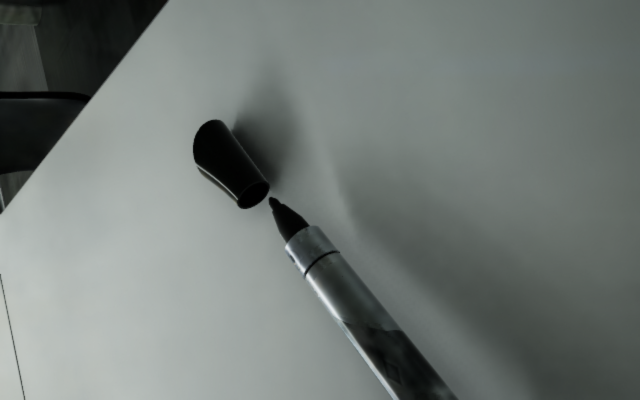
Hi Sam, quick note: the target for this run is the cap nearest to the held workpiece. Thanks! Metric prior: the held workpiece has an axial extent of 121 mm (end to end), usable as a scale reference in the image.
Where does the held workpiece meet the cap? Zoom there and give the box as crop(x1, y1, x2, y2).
crop(220, 120, 350, 250)
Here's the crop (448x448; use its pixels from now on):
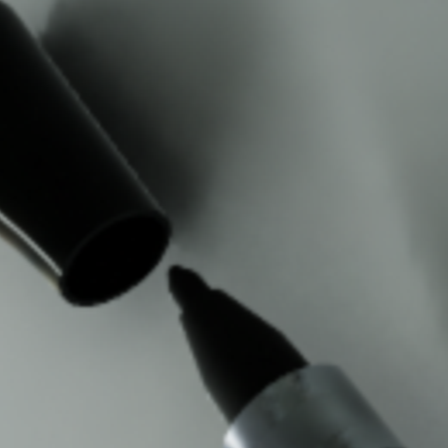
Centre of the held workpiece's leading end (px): (171, 268)
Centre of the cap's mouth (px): (116, 258)
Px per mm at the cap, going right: 8.4
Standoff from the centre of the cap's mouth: 11.4 mm
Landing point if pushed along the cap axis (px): (117, 202)
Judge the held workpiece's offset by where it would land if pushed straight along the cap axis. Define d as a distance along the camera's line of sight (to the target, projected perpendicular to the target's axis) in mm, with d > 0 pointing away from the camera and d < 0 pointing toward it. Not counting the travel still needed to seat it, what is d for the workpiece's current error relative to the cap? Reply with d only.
-9.2
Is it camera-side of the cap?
Yes.
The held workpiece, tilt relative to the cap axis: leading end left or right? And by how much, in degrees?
1° right
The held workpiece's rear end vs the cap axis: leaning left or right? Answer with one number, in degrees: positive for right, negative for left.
-1
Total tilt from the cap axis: 4°
